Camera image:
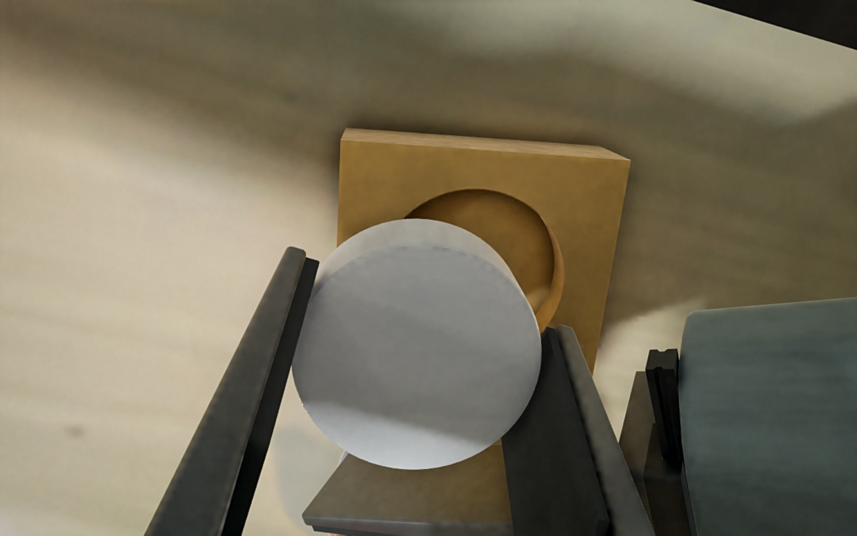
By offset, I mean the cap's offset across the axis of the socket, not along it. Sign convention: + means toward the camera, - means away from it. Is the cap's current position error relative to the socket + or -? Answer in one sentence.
The error is +.
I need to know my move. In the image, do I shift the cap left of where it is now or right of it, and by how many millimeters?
Right of it, 17.2 mm
